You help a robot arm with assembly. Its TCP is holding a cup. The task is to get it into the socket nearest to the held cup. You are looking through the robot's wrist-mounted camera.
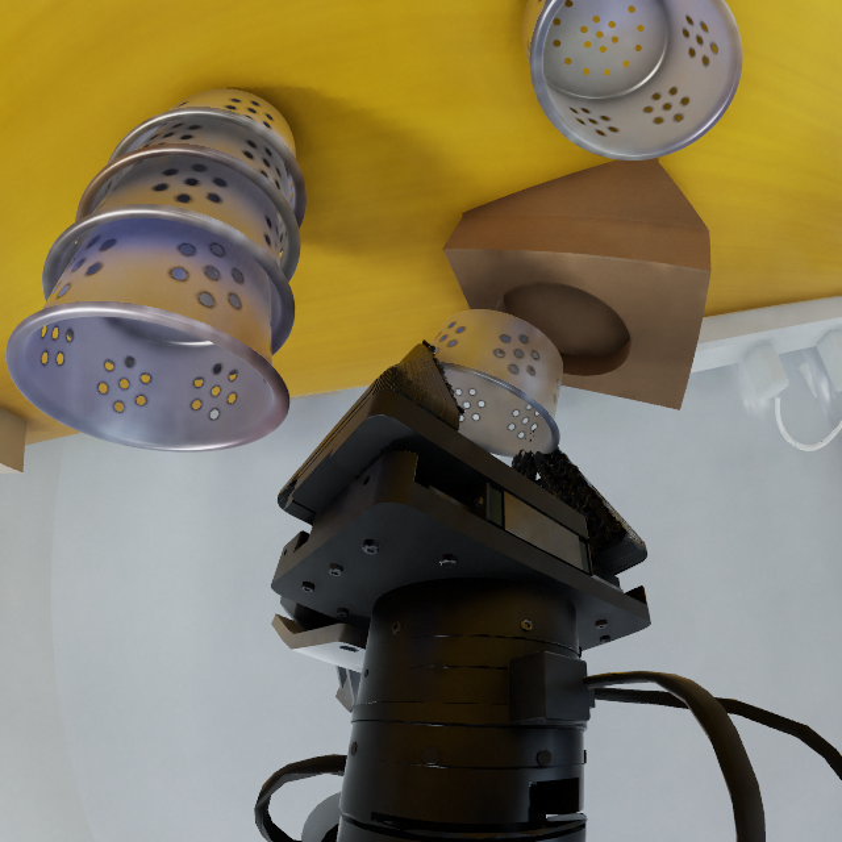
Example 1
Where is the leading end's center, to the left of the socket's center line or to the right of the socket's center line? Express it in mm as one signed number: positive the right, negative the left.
-23

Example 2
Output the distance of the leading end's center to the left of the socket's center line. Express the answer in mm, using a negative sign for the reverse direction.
23

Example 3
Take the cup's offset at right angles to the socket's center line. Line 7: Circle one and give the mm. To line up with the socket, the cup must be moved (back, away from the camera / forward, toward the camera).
Forward, toward the camera, 6 mm
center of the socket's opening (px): (561, 333)
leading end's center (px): (501, 351)
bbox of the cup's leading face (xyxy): [442, 306, 564, 388]
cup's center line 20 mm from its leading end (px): (487, 386)
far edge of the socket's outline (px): (545, 367)
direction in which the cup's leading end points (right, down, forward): [0.40, -0.85, 0.34]

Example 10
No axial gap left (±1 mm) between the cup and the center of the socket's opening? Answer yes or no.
no
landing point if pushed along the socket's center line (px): (513, 323)
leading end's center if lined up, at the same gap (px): (551, 363)
